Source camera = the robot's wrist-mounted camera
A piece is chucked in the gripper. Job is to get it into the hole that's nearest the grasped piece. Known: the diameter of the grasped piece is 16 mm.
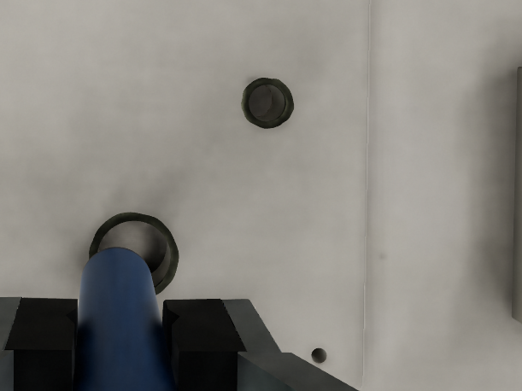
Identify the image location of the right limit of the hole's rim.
[171, 253]
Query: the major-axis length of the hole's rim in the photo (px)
74 px
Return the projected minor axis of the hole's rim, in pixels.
73 px
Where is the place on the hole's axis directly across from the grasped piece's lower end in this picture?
[136, 272]
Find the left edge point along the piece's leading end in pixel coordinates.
[81, 285]
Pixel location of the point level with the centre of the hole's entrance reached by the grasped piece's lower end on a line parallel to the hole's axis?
[115, 265]
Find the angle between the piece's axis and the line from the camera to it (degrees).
25°
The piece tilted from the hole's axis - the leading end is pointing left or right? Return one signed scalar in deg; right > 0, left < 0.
0
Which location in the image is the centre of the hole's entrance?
[134, 257]
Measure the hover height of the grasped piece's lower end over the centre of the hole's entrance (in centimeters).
0.79 cm
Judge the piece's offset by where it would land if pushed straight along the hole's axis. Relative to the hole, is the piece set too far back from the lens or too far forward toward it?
Too far back from the lens, 1.5 mm.
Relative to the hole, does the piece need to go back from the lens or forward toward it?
Forward toward the lens, 1.5 mm.
